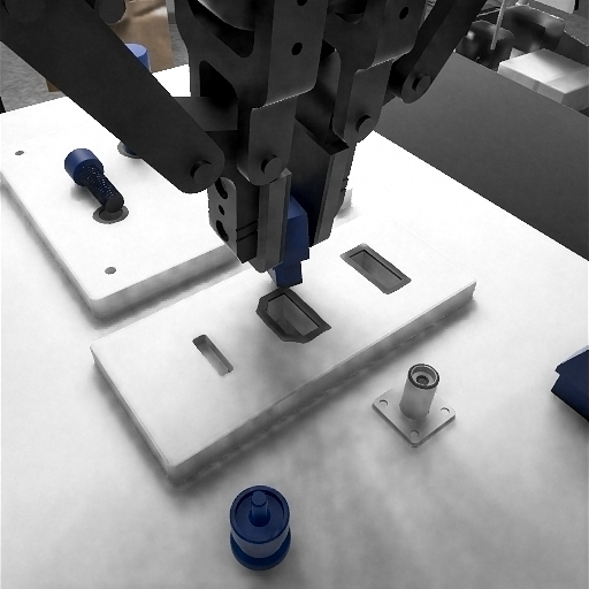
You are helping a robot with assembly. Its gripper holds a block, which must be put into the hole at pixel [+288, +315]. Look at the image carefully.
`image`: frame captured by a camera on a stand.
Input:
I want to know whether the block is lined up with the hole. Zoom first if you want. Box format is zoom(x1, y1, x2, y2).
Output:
zoom(200, 220, 360, 380)
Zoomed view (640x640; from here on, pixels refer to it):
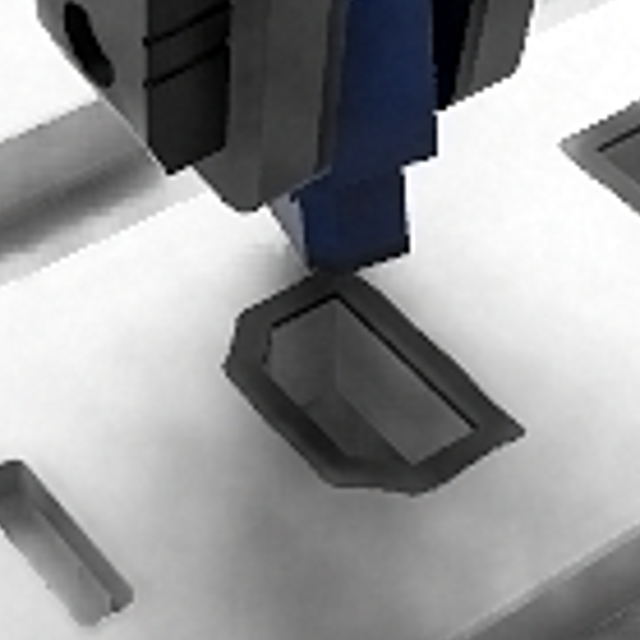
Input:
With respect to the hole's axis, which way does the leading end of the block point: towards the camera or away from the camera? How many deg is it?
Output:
Towards, 4°
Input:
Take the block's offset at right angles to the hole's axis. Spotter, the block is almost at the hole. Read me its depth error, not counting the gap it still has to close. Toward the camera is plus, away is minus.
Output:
-13.5 mm
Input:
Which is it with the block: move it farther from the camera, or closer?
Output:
Move it closer to the camera, 13.5 mm.
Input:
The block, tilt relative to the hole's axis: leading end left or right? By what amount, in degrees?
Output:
Right, 5°
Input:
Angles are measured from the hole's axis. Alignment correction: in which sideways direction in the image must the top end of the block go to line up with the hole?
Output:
Right
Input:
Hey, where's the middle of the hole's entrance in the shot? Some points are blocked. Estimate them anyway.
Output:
[355, 382]
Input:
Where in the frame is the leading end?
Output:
[324, 210]
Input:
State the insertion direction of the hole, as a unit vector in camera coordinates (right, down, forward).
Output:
[-0.03, 0.71, 0.70]
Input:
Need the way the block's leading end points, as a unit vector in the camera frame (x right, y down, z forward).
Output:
[0.07, 0.76, 0.65]
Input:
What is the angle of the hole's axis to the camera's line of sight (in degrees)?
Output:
43°
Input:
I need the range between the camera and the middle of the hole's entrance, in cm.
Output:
17.7 cm
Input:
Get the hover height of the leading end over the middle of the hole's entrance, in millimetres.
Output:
5.7 mm
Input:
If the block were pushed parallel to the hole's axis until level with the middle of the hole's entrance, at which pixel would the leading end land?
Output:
[324, 261]
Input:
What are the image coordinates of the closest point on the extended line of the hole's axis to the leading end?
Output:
[356, 331]
